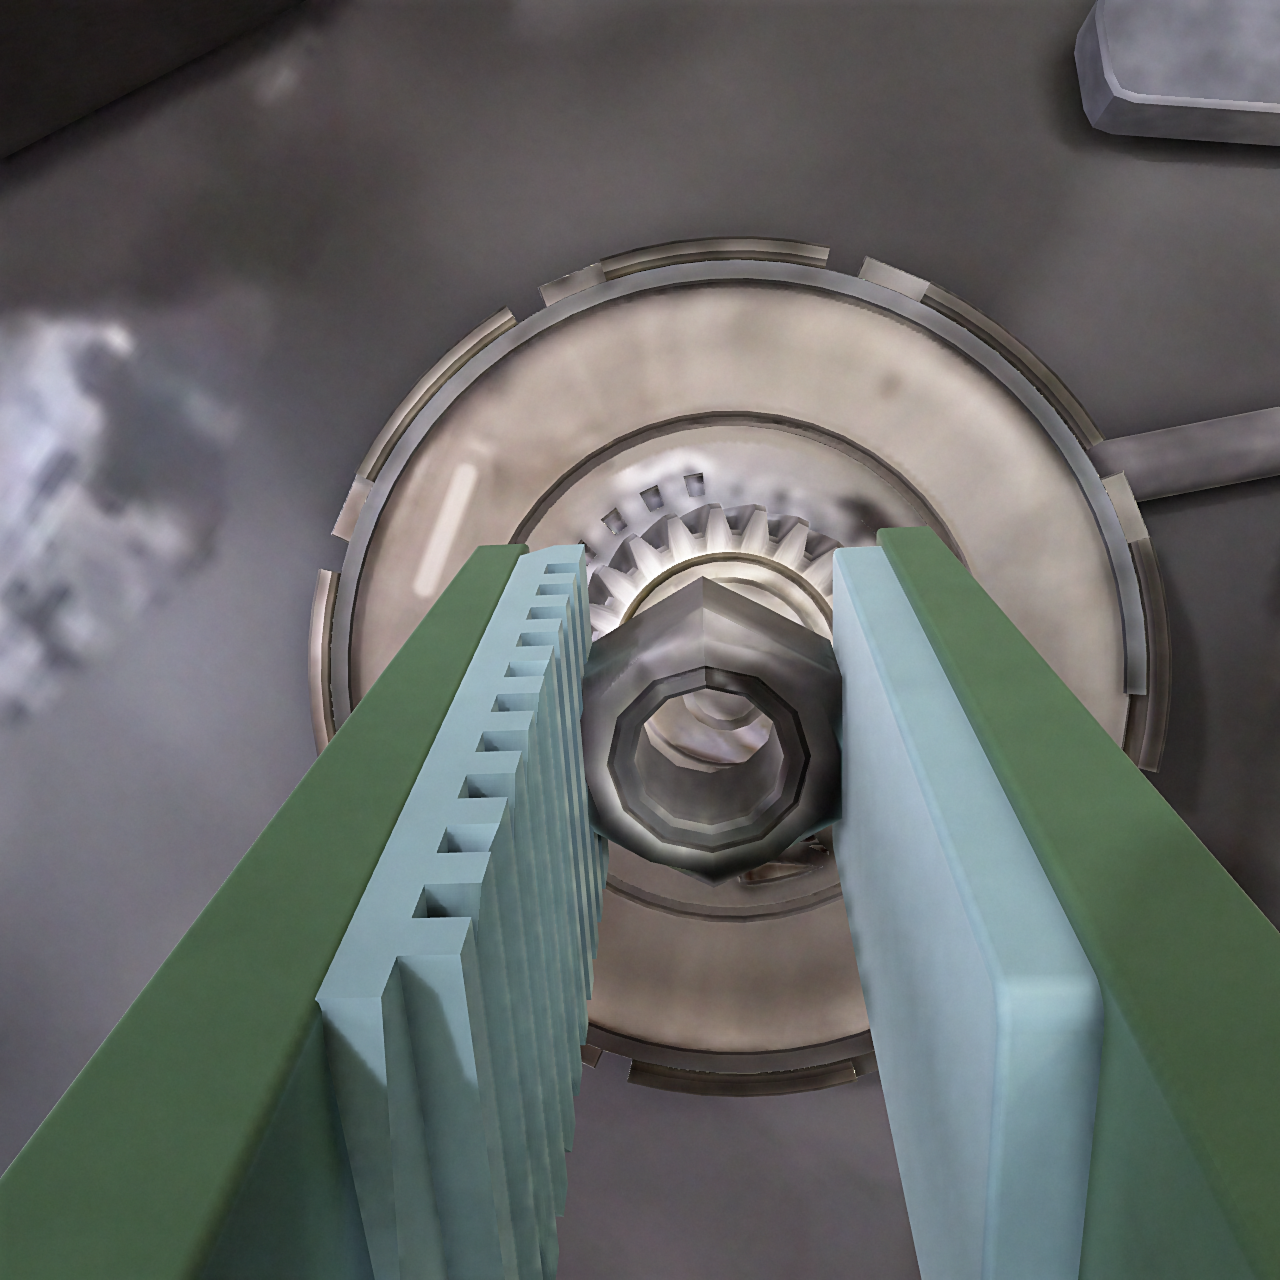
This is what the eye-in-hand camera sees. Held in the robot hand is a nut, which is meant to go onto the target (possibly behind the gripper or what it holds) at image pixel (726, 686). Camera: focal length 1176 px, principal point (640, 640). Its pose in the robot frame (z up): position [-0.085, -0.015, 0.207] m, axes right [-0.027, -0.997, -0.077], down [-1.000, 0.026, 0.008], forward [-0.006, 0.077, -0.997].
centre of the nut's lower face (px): (707, 711)
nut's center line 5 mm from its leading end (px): (708, 740)
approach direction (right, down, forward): [0.08, -0.01, 1.00]
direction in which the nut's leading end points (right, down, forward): [0.05, -0.32, 0.95]
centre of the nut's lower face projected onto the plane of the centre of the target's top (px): (714, 686)
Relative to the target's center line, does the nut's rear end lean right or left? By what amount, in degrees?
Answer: right, 1°
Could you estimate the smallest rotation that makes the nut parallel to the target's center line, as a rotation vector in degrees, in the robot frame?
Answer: [-1, 18, 0]
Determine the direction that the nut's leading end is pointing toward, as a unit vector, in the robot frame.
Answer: [0.31, 0.02, -0.95]
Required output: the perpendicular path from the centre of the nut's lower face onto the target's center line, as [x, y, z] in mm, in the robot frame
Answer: [0.0, -1.1, 0.0]
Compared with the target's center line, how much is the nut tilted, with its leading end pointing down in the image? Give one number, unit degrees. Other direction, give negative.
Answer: -18
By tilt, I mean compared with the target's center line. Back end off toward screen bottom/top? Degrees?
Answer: Toward screen bottom, 18°
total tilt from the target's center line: 18°
